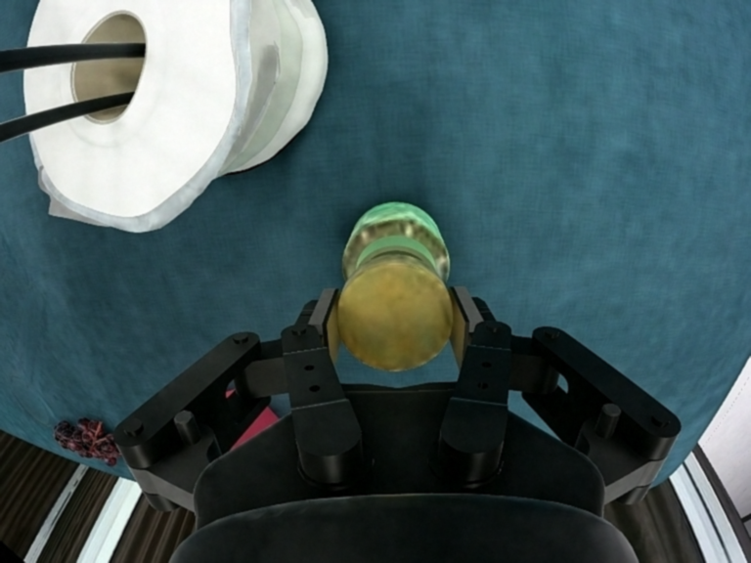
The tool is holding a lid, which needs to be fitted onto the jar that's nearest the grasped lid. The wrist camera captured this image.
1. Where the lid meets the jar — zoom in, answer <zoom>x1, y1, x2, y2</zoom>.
<zoom>300, 180, 500, 380</zoom>
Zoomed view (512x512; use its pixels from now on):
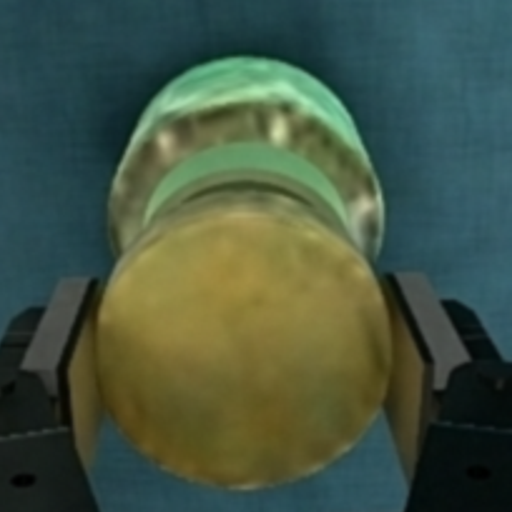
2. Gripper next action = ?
Tilt the lid's rear end 10° away from the viewer, pivoting on its leading end. Move the lid 3 mm away from the viewer. Then guide it straight on.
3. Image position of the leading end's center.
[242, 325]
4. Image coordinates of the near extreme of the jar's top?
[246, 167]
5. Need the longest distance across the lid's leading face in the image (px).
279
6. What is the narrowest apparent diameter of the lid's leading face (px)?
257
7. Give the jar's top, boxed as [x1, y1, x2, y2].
[137, 167, 354, 358]
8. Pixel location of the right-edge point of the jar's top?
[354, 269]
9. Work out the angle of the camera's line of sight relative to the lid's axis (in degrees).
22
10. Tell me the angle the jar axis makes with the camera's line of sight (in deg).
29
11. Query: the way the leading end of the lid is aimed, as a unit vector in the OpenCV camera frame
[0.04, -0.31, 0.95]
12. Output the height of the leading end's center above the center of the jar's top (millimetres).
26
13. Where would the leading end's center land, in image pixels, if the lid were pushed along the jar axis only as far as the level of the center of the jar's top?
[243, 252]
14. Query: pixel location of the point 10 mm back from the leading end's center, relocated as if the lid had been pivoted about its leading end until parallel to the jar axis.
[241, 359]
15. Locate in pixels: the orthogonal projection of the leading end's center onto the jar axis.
[244, 343]
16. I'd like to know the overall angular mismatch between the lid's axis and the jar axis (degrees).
10
